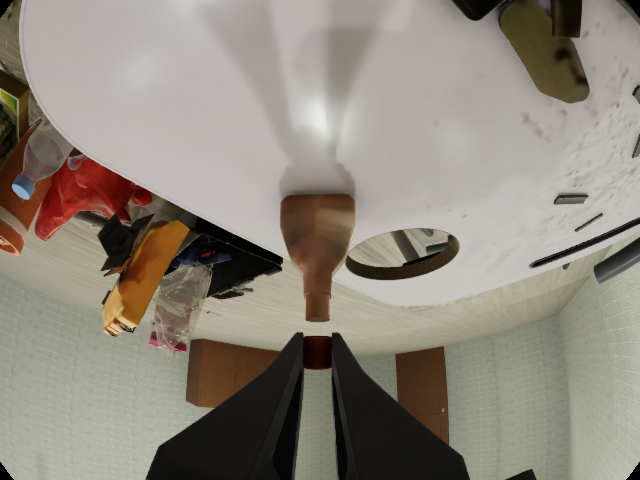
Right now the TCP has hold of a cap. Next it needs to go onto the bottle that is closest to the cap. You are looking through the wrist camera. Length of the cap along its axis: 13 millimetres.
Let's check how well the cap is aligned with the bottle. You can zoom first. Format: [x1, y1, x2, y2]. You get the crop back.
[280, 290, 380, 390]
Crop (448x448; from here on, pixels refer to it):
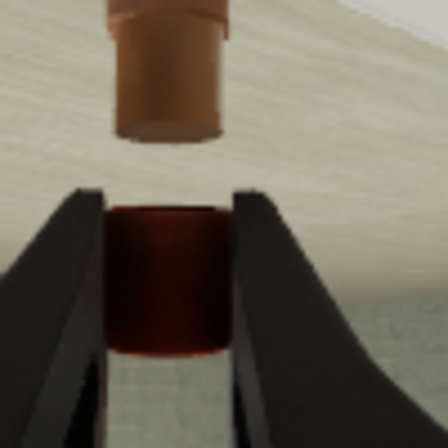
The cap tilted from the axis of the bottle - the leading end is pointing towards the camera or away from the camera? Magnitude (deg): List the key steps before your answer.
If it were straight, the cap would be seen about 81° from end-on
It's seen about 93° from end-on
Its tail end leans 93 - 81 = 12° away from the camera, so its leading end points towards the camera
Answer: Towards, 12 deg
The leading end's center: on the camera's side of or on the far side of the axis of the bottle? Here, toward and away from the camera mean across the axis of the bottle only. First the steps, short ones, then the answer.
Leading end at (168, 207), bottle at (168, 133)
Gap along the axis ≈ 4.9 mm
Pushed straight on, it lands at (168, 156)
Its miss has a component of 22.4 px away from the camera
Scale that way ≈ 2.29 px/mm
Offset = 22.4 / 2.29 = 9.8 mm
Answer: Far side
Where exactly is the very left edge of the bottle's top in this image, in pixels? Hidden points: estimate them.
(113, 133)
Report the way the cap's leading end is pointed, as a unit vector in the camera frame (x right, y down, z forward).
[0.00, -0.95, 0.31]
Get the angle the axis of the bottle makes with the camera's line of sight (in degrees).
78 deg
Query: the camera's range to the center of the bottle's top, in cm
10.3 cm
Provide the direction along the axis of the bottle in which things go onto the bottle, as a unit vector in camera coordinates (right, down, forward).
[0.00, -0.87, 0.49]
